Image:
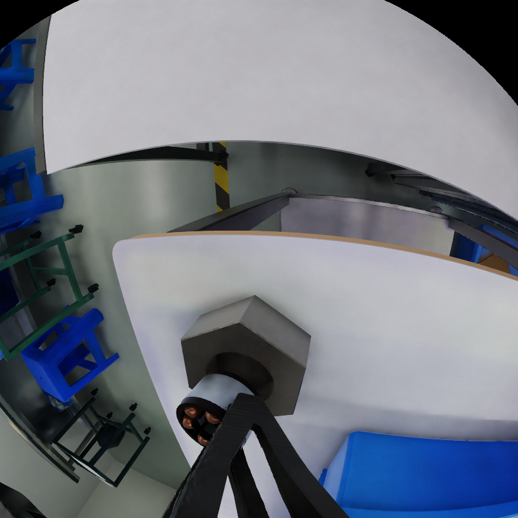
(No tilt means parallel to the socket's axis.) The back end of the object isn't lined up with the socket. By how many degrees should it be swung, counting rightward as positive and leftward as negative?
+9°
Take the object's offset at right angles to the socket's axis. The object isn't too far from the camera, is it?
Yes, it is.
